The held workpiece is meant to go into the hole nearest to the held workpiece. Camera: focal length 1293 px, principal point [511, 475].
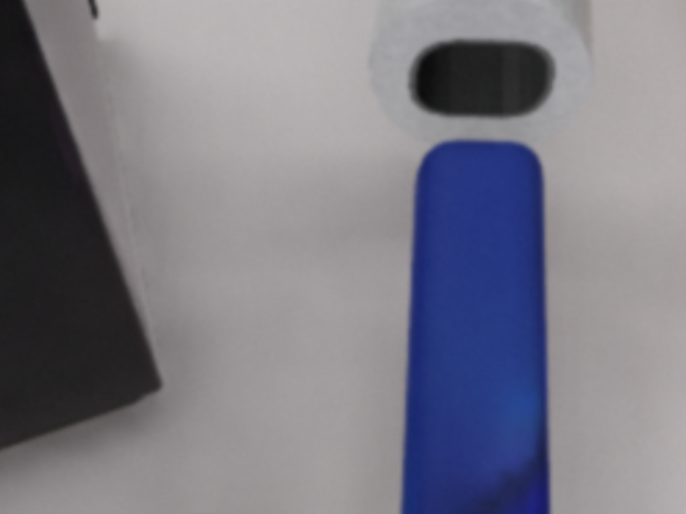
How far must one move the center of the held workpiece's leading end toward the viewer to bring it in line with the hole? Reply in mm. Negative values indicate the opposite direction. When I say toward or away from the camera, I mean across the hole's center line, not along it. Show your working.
Leading end at [479, 155], hole at [481, 80]
Gap along the axis ≈ 8.8 mm
Pushed straight in, it lands at [479, 110]
Its miss has a component of 30.6 px away from the viewer
Scale that way ≈ 4.79 px/mm
Offset = 30.6 / 4.79 = 6.4 mm
Final answer: +6.4
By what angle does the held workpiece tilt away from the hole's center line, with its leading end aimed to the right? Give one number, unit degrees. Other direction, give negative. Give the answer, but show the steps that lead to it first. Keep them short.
Leading end at [479, 155]
50 mm back along its center line: [475, 446]
If it were straight, that would be at [477, 450]
The difference has a component of 1.8 px to the left
At about 7.62 px/mm, that's 1.8 / 7.62 = 0.2 mm
Its rear end leans asin(0.2 / 50) = 0° that way
Final answer: 0
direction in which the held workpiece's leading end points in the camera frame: [0.00, -0.88, 0.48]
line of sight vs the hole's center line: 46°
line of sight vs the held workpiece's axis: 48°
